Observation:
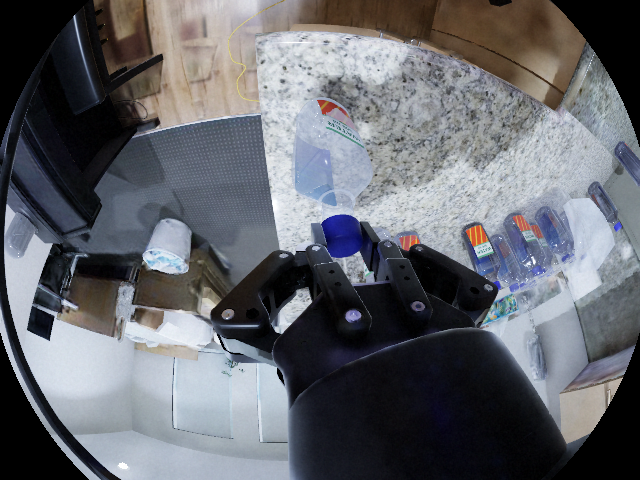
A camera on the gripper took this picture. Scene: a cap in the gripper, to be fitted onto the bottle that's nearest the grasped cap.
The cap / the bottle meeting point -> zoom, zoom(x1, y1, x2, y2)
zoom(300, 190, 400, 290)
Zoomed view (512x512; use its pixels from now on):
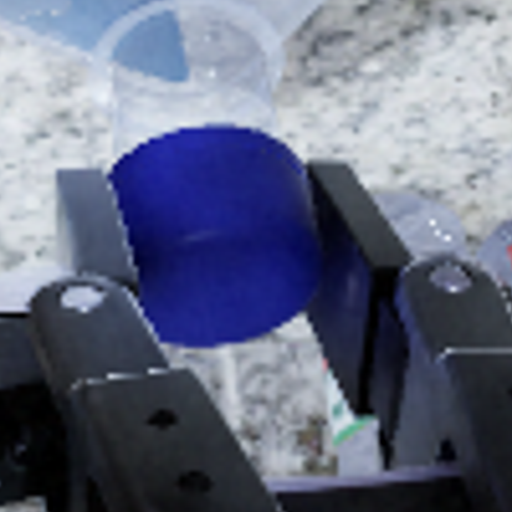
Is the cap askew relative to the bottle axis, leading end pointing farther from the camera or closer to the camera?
Farther
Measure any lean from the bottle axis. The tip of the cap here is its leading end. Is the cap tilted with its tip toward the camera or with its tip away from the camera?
It's tilted 3.6° with its tip away from the camera.
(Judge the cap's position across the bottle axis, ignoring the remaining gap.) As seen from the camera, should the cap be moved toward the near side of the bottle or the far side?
near
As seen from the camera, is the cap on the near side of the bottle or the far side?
far
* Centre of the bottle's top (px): [195, 142]
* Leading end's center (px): [202, 194]
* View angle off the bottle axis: 51.6°
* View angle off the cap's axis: 50.6°
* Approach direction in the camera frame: [-0.07, -0.83, 0.55]
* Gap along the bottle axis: 8.2 mm
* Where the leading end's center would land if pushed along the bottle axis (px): [195, 150]
